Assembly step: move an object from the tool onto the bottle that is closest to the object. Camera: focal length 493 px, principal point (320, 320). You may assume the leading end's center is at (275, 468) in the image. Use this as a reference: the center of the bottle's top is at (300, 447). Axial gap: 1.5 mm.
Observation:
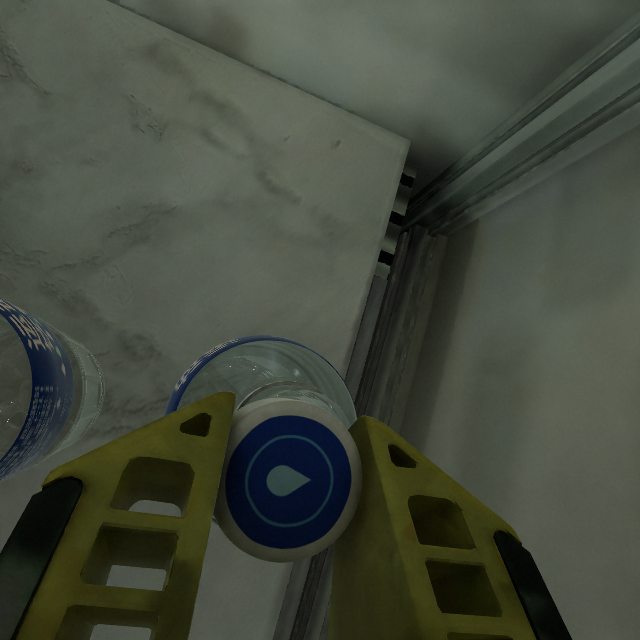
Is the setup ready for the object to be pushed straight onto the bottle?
No. Shift the object 6.0 mm right and 4.2 mm up in the image. Then push it straight on.
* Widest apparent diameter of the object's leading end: 147 px
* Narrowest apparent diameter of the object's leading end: 137 px
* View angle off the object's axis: 13°
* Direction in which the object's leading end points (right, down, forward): [-0.26, 0.14, 0.95]
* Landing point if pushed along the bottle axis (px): (274, 467)
